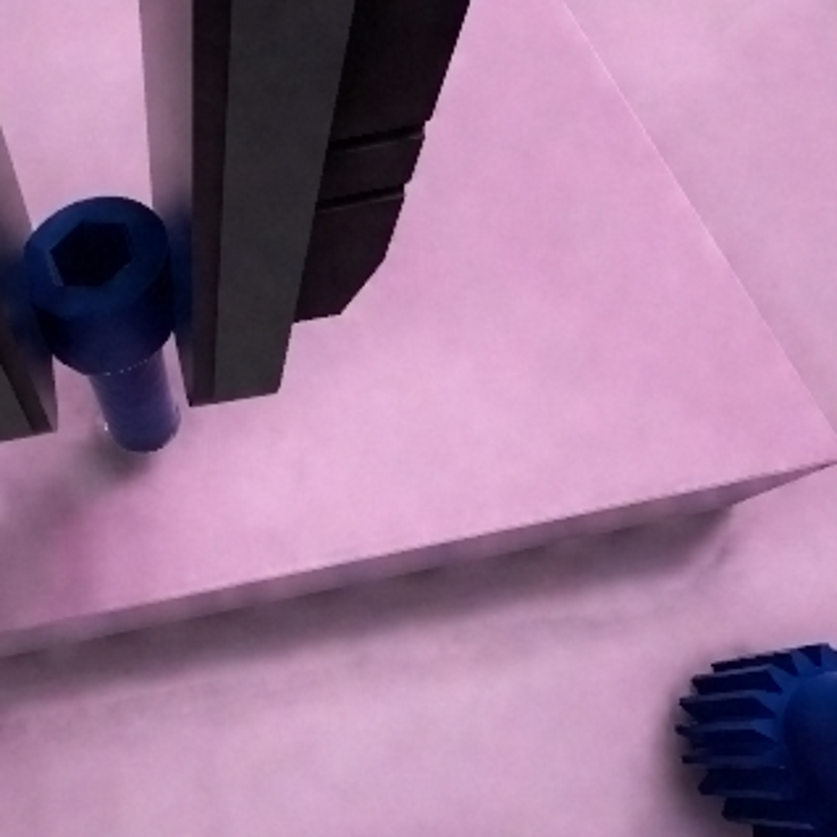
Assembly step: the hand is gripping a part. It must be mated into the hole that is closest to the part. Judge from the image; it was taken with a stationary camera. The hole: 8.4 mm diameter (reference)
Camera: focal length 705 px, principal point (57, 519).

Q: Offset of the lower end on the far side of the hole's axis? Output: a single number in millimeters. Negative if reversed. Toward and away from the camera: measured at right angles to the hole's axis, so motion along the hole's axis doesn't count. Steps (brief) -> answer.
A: Lower end at (142, 422), hole at (142, 418)
Gap along the axis ≈ 2.3 mm
Pushed straight in, it lands at (141, 431)
Its miss has a component of 13.4 px towards the camera
Scale that way ≈ 7.8 px/mm
Offset = 13.4 / 7.8 = 1.7 mm
So: -1.7

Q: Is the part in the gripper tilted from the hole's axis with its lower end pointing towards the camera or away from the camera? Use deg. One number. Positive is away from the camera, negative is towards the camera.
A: -1

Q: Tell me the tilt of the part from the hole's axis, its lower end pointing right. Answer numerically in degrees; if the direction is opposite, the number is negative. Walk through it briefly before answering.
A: Lower end at (142, 422)
20 mm back along its center line: (107, 308)
If it were straight, that would be at (159, 316)
The difference has a component of 52.7 px left
At about 11.63 px/mm, that's 52.7 / 11.63 = 4.5 mm
Its upper end leans asin(4.5 / 20) = 13° that way, so its lower end points right
So: 13
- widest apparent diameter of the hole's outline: 72 px
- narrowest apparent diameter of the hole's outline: 65 px
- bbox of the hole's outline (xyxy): [106, 386, 178, 451]
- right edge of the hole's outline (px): (178, 423)
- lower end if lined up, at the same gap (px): (143, 409)
